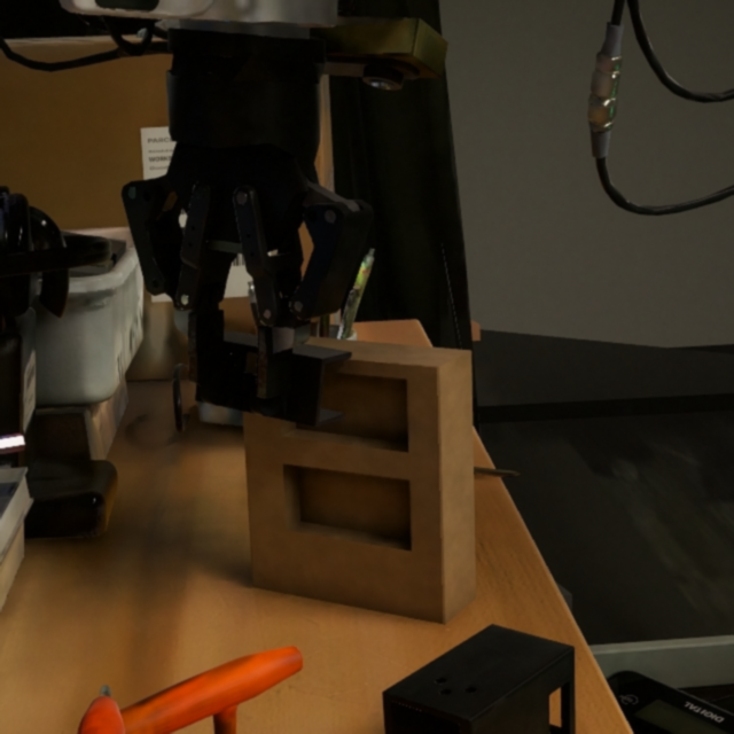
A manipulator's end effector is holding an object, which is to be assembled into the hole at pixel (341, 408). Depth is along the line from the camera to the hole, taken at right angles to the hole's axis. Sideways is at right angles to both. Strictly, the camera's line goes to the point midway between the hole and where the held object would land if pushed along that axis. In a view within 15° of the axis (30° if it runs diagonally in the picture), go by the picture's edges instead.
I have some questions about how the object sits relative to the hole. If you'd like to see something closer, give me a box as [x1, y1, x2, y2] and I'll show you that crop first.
[170, 250, 500, 580]
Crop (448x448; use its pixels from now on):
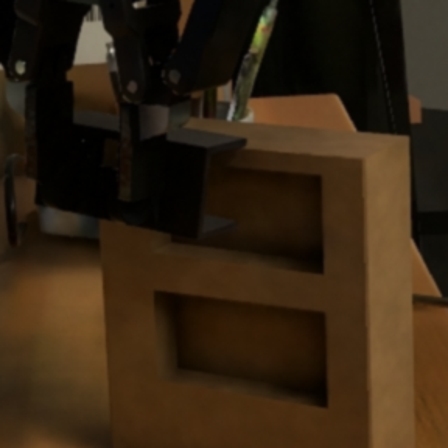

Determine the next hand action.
Swing the object's tail end 6.2° down in the image and 3.7° away from the camera, pivoting on its leading end. Turn it 4.9° counterclockwise, as seen from its tail end. Move the object 29 mm down in the image and 19 mm toward the camera. Then guide it straight in.

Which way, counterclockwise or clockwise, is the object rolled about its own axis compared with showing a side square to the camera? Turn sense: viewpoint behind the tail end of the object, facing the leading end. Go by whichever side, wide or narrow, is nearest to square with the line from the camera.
Clockwise
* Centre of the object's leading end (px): (160, 167)
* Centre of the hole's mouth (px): (233, 214)
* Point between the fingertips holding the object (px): (95, 189)
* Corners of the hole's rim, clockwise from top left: (146, 157), (321, 175), (324, 274), (151, 252)
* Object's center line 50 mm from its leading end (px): (89, 181)
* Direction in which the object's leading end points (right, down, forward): [0.48, -0.10, 0.87]
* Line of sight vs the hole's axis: 34.1°
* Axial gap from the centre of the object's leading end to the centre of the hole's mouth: 4 mm
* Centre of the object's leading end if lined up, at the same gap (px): (227, 217)
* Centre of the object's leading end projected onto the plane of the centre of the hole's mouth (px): (166, 165)
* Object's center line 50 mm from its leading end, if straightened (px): (89, 197)
